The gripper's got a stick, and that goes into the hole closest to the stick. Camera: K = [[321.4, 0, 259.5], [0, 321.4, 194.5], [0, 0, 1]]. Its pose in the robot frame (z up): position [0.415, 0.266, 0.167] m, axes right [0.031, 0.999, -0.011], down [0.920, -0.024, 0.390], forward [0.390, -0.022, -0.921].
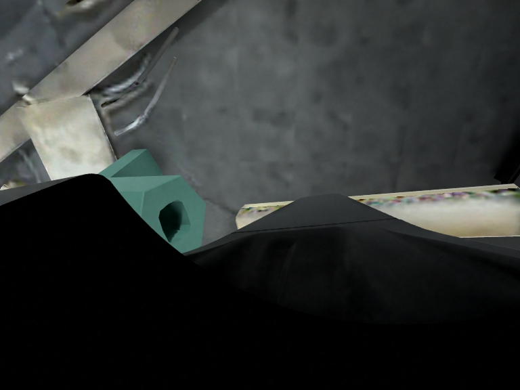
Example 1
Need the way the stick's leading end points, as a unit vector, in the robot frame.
[0.21, -0.92, -0.33]

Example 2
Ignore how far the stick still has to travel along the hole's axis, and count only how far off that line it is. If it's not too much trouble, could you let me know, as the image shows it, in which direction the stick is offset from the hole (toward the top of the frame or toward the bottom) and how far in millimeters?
Toward the top of the frame, 1.1 mm

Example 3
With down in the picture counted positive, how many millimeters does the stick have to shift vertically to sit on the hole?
1.1 mm

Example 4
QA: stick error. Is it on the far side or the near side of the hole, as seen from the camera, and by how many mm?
Far side, 7.7 mm

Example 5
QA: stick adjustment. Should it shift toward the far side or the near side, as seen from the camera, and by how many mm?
Near side, 7.7 mm

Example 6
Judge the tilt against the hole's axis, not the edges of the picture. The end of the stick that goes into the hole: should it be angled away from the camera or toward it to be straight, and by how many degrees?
Away from the camera, 9°

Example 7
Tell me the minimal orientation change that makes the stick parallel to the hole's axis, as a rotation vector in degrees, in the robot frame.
[11, 3, 0]

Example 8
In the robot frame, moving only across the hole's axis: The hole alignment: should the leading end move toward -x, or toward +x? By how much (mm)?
-x, 2.6 mm
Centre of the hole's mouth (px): (175, 221)
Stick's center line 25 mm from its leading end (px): (321, 219)
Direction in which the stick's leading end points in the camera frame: [-0.91, 0.08, 0.41]
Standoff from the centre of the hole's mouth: 21.3 mm
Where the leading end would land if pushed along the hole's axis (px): (192, 219)
